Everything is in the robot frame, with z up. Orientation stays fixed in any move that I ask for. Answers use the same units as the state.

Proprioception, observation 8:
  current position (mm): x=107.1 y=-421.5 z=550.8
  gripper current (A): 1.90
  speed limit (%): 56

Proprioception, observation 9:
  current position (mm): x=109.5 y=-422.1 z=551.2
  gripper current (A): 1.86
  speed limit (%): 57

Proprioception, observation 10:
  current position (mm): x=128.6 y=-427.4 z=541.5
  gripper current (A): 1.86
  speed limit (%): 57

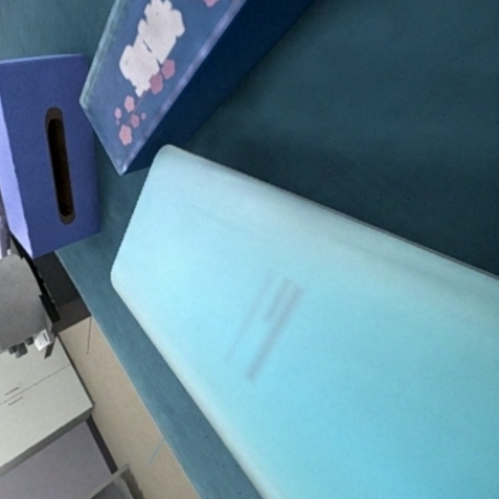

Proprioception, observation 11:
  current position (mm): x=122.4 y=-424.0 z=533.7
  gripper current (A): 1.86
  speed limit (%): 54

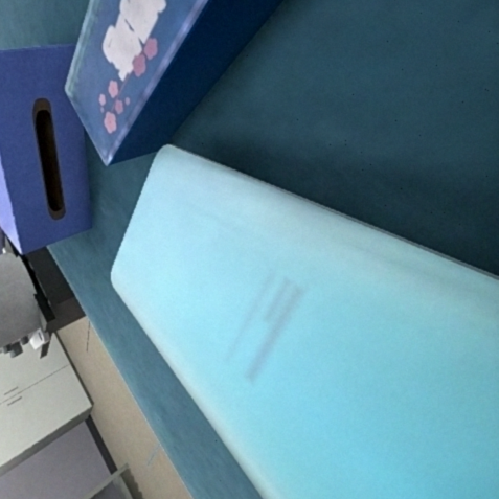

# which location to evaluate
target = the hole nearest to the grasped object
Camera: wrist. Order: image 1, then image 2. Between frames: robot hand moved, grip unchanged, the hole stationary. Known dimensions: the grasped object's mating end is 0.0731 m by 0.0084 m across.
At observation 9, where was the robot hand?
x=109.5 y=-422.1 z=551.2

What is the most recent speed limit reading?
54%

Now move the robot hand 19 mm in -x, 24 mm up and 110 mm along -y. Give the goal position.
x=103.4 y=-534.0 z=557.7
